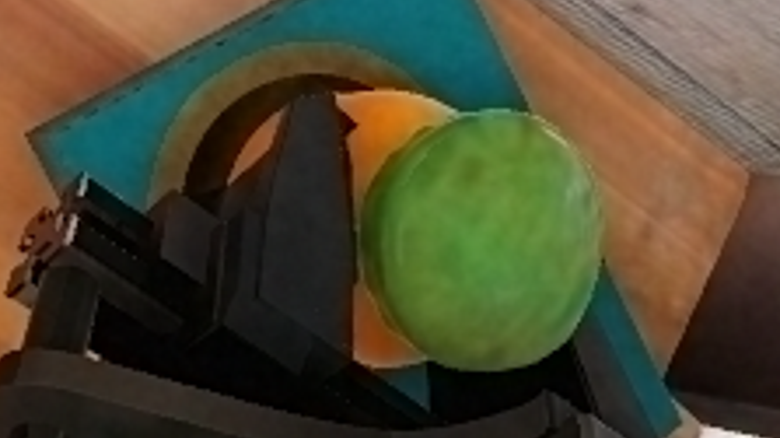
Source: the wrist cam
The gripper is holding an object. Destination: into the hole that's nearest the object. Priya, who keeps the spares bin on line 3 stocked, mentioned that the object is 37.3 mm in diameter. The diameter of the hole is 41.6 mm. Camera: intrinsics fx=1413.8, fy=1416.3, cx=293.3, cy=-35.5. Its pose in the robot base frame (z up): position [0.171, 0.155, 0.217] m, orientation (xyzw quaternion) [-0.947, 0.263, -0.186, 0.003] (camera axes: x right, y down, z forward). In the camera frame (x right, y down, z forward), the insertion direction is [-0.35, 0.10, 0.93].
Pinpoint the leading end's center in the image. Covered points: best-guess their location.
x=334, y=219
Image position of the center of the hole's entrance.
x=315, y=214
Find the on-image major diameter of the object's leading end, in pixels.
255
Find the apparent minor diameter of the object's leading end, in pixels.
220
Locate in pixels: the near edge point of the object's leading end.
x=221, y=200
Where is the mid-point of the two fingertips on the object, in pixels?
x=389, y=221
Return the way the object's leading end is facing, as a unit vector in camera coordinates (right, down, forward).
[-0.45, 0.09, 0.89]
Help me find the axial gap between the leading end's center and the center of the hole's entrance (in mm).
2.0
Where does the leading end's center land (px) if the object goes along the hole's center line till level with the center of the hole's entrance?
x=329, y=218
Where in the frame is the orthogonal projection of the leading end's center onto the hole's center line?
x=320, y=214
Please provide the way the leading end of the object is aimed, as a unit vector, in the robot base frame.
[-0.09, 0.06, -0.99]
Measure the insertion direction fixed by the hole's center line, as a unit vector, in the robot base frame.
[0.00, 0.00, -1.00]
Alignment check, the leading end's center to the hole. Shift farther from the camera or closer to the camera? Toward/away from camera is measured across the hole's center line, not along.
Closer
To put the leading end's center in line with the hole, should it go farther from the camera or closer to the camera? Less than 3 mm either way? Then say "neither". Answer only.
neither
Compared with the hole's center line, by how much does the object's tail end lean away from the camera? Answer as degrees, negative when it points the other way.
6
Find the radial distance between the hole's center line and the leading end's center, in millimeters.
2.3
